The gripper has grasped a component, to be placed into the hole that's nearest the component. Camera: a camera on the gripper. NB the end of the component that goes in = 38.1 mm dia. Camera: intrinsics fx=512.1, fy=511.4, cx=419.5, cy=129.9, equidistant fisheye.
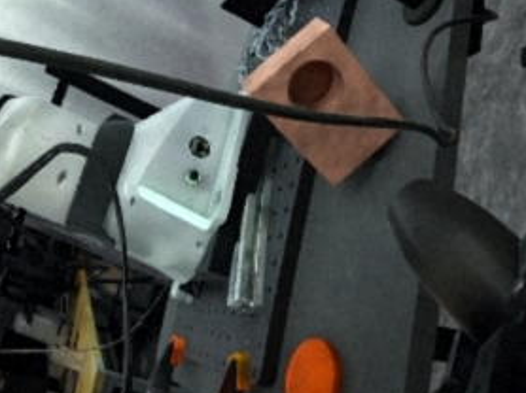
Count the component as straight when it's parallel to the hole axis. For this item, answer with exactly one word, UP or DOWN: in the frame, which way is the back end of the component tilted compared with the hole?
DOWN
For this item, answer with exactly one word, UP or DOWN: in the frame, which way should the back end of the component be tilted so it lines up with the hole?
UP
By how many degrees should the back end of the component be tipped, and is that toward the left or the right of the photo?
13°, toward the left.
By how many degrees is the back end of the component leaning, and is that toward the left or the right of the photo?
13°, toward the right.
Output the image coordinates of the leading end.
[408, 200]
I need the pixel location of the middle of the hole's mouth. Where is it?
[316, 88]
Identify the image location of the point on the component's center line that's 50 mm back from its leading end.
[488, 281]
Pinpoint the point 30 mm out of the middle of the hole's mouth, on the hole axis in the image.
[327, 101]
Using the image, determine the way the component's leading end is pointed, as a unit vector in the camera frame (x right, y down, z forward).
[-0.60, -0.53, 0.60]
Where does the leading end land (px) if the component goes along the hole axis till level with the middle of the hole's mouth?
[312, 91]
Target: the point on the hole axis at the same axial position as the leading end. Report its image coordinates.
[414, 195]
